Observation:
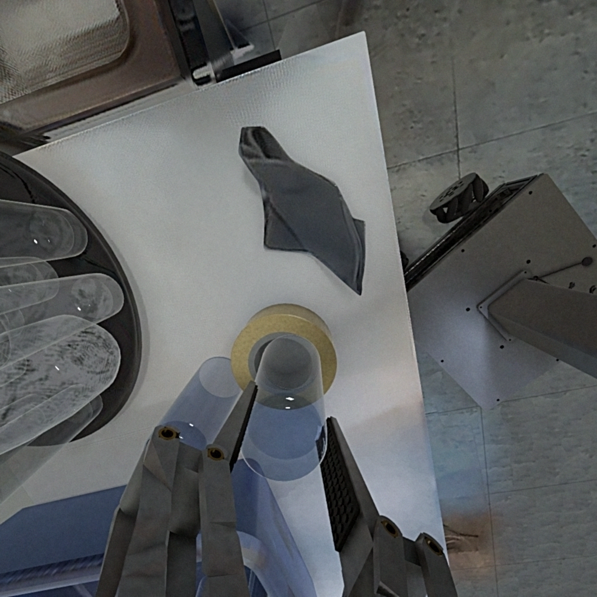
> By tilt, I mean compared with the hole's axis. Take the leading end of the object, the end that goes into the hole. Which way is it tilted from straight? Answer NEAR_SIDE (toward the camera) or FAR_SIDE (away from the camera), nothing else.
FAR_SIDE
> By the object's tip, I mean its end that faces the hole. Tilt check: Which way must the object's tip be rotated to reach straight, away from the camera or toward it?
The tip must be rotated 7° toward the camera.
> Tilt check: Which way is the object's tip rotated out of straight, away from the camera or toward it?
The tip is rotated 7° away from the camera.
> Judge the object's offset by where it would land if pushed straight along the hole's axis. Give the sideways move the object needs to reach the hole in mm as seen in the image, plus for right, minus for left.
-8 mm
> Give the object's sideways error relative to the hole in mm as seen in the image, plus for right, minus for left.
+8 mm
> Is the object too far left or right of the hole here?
right
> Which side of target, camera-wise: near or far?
Near.
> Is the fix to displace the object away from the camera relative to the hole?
Yes
